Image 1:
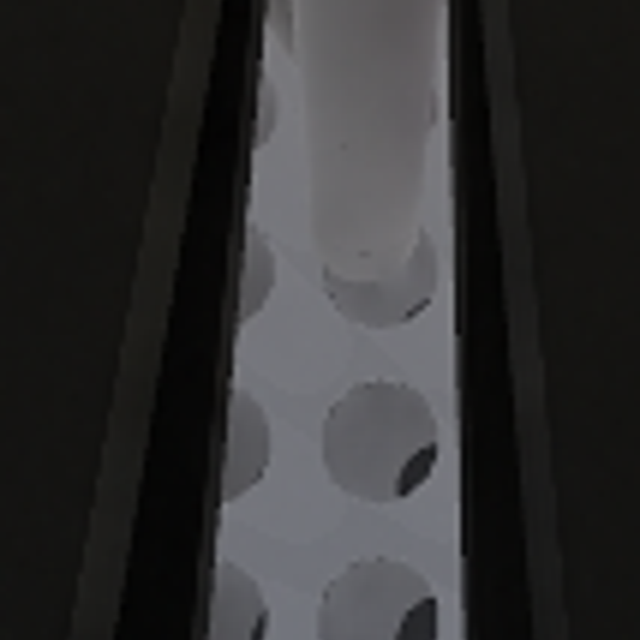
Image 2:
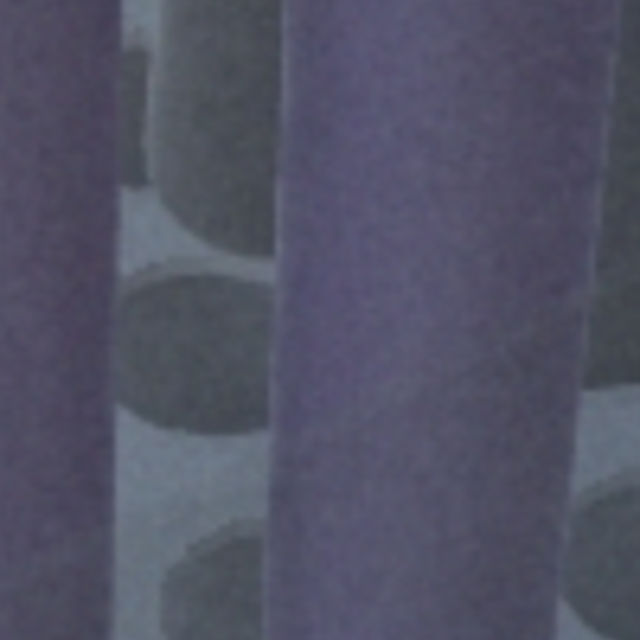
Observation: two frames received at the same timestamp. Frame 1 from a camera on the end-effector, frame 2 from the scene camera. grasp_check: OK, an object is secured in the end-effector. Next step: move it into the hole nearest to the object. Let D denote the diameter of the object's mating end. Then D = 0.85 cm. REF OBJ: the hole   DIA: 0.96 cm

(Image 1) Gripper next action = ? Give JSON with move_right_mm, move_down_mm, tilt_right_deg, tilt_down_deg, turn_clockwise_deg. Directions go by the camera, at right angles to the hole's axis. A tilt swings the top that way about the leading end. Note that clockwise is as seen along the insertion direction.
{"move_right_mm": 0.2, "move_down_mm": 1.6, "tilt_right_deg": -9, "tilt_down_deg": 1, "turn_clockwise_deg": 0}
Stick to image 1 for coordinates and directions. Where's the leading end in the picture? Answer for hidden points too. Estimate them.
(364, 232)
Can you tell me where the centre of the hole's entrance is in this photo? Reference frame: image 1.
(380, 268)
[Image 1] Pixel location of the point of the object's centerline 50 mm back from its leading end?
(366, 75)
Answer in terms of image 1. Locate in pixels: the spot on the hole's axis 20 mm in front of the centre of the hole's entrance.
(341, 223)
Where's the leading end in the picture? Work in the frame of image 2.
(260, 183)
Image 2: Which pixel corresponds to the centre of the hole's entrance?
(213, 343)
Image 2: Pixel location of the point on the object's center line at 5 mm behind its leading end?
(272, 92)
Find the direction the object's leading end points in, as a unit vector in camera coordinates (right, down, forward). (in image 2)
[0.02, 0.67, 0.74]
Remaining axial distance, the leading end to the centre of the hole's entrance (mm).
7 mm
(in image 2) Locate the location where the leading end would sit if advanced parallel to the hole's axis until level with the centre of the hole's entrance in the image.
(253, 333)
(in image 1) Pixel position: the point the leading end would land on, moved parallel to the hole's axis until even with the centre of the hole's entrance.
(378, 249)
